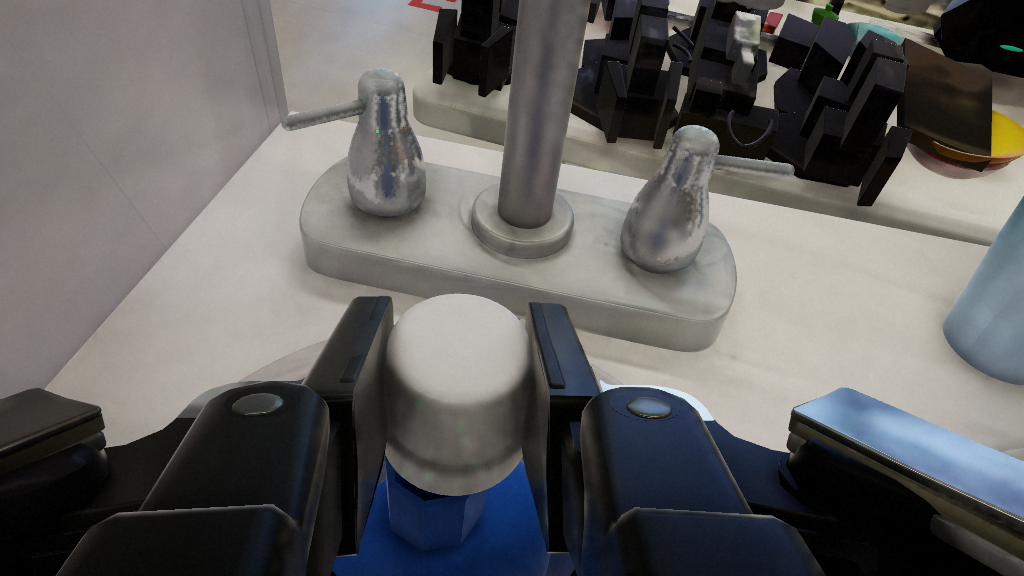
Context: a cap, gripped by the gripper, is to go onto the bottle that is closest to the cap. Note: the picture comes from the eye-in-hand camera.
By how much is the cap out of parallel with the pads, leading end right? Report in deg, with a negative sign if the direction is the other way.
-1
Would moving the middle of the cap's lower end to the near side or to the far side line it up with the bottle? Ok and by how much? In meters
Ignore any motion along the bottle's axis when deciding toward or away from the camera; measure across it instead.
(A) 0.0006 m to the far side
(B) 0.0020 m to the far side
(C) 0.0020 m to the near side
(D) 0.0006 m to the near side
B
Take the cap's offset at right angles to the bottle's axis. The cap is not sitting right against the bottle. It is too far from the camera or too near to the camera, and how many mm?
Too near to the camera, by 2.0 mm.
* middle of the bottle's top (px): (436, 458)
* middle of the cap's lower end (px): (455, 427)
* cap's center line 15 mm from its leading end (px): (458, 375)
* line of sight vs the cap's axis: 32 deg
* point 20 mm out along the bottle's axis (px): (437, 397)
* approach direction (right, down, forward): [-0.10, 0.70, 0.71]
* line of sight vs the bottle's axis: 30 deg
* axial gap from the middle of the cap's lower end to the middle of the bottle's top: 0.0142 m
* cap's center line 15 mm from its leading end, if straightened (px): (458, 374)
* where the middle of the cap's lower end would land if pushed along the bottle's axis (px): (452, 468)
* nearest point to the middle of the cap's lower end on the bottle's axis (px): (437, 416)
